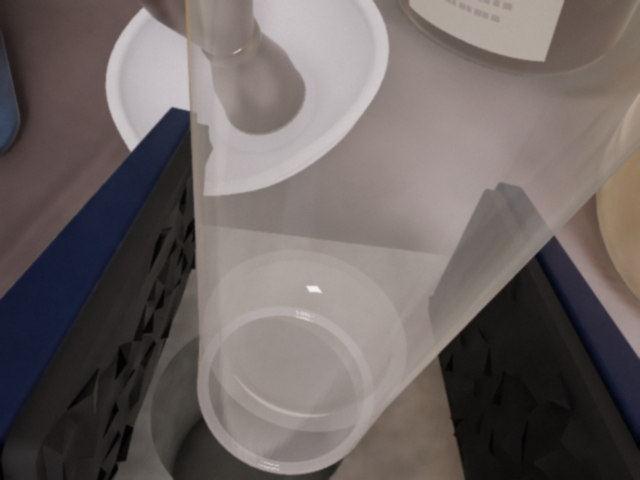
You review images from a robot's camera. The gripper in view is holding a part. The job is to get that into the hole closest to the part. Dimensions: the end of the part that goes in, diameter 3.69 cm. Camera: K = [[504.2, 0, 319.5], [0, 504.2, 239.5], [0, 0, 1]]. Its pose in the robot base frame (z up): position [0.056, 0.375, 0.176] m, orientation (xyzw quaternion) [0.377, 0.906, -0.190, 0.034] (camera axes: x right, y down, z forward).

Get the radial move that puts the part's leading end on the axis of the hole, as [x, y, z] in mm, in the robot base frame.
[5.1, -2.2, 2.7]
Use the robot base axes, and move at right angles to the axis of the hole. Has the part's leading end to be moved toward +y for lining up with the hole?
no
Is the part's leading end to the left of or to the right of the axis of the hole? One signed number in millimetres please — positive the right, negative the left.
6
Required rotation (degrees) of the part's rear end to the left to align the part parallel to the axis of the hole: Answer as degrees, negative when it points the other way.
7
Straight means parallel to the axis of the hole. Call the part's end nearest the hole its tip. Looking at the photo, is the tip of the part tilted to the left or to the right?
To the left.
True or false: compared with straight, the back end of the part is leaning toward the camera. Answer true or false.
true
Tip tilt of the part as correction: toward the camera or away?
As correction, the tip should be tilted 2° toward the camera.
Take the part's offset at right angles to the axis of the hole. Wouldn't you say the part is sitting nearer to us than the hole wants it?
No
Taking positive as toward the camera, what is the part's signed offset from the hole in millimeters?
-2 mm
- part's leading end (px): [287, 383]
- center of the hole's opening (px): [256, 401]
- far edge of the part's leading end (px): [290, 310]
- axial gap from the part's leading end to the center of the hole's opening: 3 mm
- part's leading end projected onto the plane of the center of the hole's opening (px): [286, 391]
